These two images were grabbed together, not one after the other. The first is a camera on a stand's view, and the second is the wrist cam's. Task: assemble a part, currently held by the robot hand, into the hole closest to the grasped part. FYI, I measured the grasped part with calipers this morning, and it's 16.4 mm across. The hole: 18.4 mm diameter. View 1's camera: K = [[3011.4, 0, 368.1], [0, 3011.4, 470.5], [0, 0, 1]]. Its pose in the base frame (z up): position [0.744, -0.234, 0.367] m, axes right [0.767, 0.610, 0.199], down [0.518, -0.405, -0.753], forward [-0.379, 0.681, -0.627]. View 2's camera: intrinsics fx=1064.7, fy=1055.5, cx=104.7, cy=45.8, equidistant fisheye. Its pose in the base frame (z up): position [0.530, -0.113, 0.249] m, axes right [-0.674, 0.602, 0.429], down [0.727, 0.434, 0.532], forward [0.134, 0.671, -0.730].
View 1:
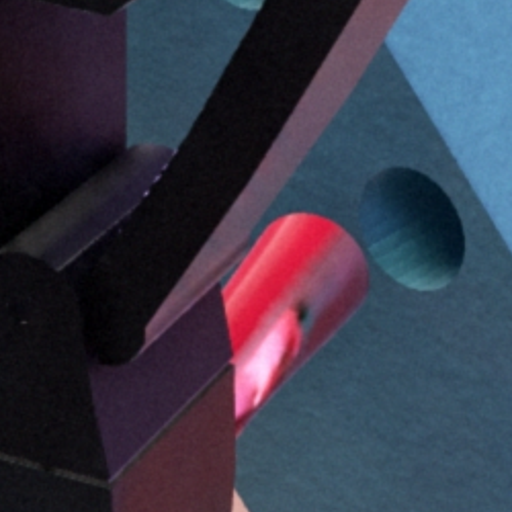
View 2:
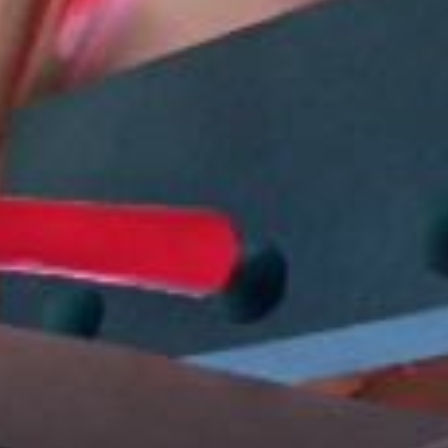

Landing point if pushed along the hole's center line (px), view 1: [405, 214]
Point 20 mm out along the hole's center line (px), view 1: [321, 281]
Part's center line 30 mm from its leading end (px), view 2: [77, 245]
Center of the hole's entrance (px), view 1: [411, 229]
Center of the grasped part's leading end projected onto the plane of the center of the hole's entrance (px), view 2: [257, 281]
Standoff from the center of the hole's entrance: 2.0 cm
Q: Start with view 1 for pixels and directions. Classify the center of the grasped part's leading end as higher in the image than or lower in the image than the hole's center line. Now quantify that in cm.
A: Higher, 0.2 cm
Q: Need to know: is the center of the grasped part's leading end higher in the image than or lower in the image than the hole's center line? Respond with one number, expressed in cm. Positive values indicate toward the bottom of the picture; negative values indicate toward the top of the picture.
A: -0.2
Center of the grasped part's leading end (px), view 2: [202, 252]
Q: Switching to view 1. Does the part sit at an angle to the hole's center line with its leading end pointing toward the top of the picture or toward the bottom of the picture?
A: Up
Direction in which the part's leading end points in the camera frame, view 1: [0.34, -0.52, 0.79]
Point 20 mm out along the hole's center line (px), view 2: [194, 252]
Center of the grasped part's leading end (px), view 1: [313, 267]
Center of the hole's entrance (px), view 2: [248, 280]
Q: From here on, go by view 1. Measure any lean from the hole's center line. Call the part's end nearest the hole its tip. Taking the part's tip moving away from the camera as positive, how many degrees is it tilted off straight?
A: 13°
